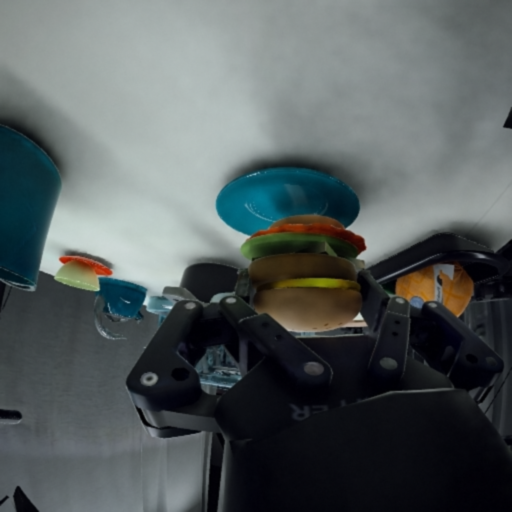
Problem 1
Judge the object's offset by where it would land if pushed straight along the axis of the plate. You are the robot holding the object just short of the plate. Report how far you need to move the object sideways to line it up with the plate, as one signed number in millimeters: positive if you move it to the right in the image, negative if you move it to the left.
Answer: -13.0 mm
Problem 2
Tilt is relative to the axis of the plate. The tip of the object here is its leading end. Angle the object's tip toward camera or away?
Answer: away
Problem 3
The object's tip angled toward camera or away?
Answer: toward
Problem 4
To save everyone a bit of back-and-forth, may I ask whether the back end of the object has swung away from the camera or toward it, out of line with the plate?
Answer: Away
